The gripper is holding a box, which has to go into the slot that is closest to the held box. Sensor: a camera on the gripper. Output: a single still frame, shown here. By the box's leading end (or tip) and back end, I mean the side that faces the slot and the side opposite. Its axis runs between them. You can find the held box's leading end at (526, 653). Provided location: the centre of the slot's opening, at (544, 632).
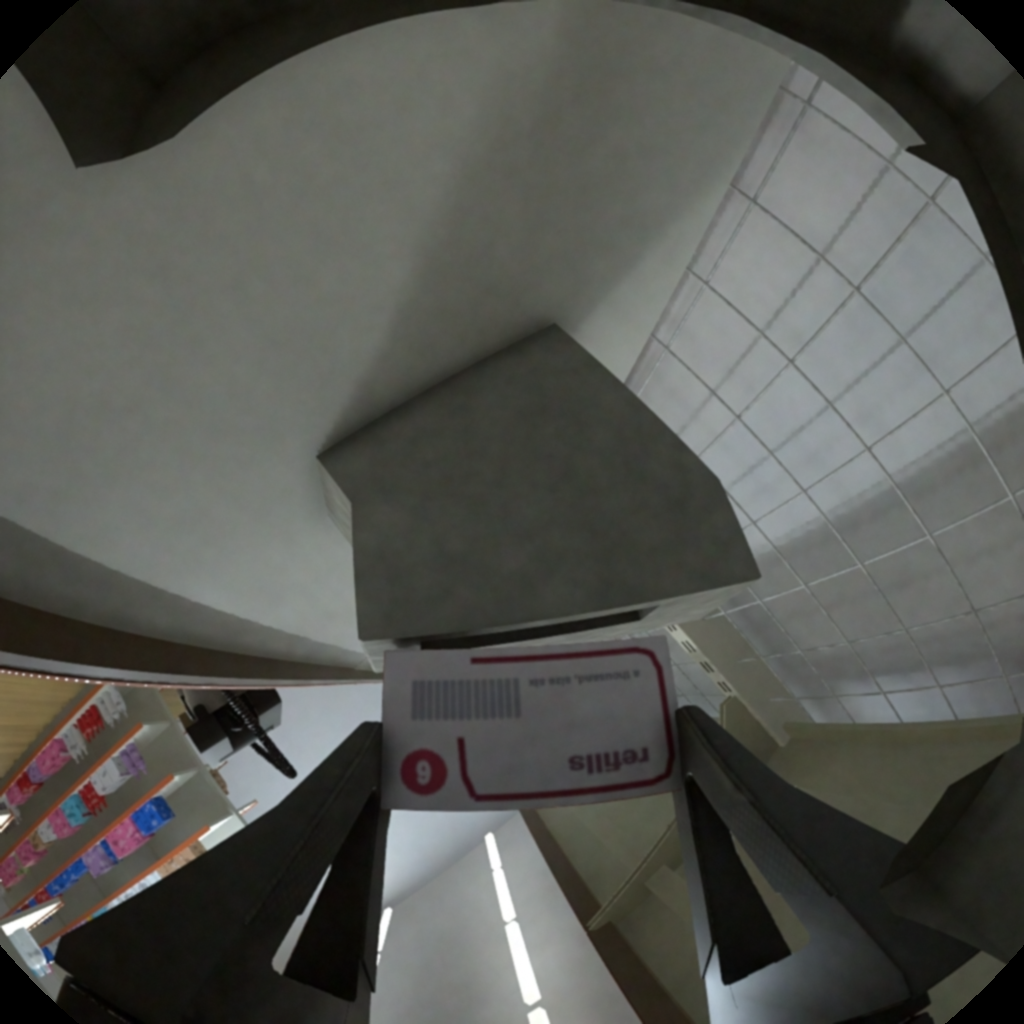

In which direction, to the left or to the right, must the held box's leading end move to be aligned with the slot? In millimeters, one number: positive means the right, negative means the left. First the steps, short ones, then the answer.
Leading end at (526, 653), slot at (544, 632)
Gap along the axis ≈ 7.4 mm
Pushed straight in, it lands at (520, 624)
Its miss has a component of 21.8 px to the left
Scale that way ≈ 3.92 px/mm
Offset = 21.8 / 3.92 = 5.6 mm
So: 5.6

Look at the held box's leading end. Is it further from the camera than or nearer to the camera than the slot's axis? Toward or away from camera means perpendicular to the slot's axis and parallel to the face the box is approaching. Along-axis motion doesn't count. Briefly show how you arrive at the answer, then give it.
Leading end at (526, 653), slot at (544, 632)
Gap along the axis ≈ 7.4 mm
Pushed straight in, it lands at (520, 624)
Its miss has a component of 12.1 px nearer to the camera
Scale that way ≈ 0.95 px/mm
Offset = 12.1 / 0.95 = 12.7 mm
So: Nearer

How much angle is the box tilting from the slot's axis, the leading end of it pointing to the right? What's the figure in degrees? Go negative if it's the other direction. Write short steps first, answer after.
Leading end at (526, 653)
30 mm back along its center line: (534, 779)
If it were straight, that would be at (553, 776)
The difference has a component of 18.7 px to the left
At about 4.51 px/mm, that's 18.7 / 4.51 = 4.1 mm
Its back end leans asin(4.1 / 30) = 8° that way, so its leading end points to the right
So: 8

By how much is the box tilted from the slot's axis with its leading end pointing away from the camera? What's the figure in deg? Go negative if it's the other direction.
5

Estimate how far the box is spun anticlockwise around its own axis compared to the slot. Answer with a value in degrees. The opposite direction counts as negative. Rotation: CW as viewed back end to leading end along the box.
10
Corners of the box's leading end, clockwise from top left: (383, 649), (666, 634), (651, 650), (396, 664)
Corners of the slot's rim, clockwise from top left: (420, 641), (660, 604), (640, 620), (420, 654)
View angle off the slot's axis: 77 degrees
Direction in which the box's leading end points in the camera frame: [-0.05, -0.83, 0.55]
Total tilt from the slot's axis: 9 degrees
